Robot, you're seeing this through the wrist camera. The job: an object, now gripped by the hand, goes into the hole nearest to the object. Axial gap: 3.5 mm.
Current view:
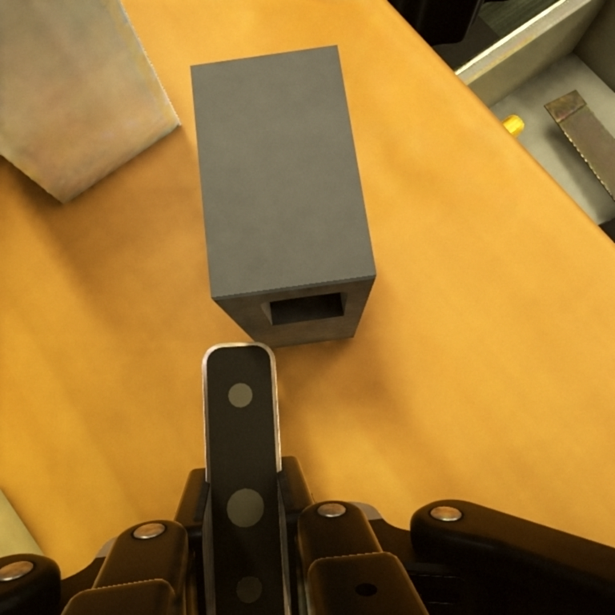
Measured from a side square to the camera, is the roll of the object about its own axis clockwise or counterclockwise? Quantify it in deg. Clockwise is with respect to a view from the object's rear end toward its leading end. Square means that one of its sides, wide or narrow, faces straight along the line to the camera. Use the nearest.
counterclockwise, 1°
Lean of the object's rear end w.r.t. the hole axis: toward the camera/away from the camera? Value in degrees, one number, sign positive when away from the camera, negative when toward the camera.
5
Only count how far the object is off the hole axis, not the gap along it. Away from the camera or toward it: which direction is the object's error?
Away from the camera.
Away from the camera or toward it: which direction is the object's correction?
Toward the camera.
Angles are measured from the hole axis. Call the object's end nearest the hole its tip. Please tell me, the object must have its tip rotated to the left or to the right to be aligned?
To the left.
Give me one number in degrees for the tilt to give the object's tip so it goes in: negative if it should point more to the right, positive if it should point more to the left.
+3°
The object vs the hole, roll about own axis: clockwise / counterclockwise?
clockwise
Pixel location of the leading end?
(239, 345)
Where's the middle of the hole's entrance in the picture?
(306, 310)
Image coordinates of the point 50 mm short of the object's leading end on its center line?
(248, 544)
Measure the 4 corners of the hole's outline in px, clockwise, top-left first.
(258, 303), (348, 290), (343, 315), (272, 325)
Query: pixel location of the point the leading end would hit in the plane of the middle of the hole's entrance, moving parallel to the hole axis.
(237, 332)
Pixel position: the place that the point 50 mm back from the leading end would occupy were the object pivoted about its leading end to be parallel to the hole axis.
(259, 548)
